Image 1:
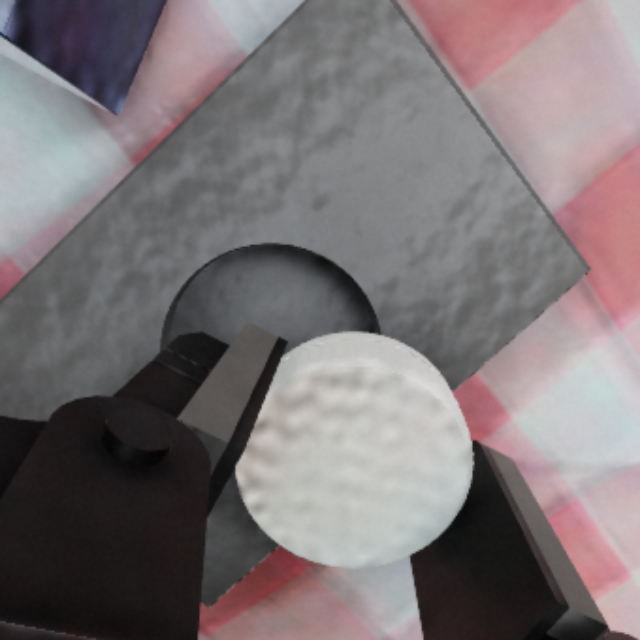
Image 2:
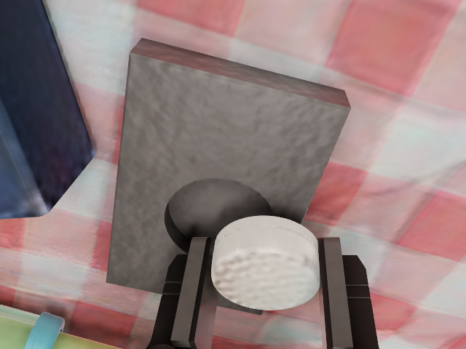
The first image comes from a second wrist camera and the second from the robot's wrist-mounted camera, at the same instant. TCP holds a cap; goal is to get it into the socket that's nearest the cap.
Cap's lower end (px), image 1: [352, 433]
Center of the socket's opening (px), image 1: [274, 357]
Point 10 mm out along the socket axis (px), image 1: [273, 369]
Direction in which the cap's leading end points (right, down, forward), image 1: [0.01, -0.34, 0.94]
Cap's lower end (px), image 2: [266, 249]
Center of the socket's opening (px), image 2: [219, 223]
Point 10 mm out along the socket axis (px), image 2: [216, 242]
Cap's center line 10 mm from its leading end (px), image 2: [265, 274]
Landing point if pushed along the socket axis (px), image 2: [266, 229]
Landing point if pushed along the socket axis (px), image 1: [345, 415]
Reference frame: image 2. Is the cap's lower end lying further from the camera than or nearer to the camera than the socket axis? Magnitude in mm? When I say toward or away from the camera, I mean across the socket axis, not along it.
1.2 mm further
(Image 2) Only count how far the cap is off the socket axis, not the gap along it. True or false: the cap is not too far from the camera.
False
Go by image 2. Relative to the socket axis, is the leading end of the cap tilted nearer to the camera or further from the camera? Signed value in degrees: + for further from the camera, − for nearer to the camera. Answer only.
-10
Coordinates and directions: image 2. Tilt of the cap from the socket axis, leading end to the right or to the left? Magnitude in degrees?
1 degree right
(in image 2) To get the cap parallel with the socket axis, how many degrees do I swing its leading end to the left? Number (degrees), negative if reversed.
1
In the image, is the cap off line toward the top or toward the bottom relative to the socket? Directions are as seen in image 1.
Toward the bottom
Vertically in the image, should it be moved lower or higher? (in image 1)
Higher
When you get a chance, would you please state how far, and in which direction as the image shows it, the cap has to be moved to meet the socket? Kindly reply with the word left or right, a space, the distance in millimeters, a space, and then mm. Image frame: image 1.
left 13.0 mm
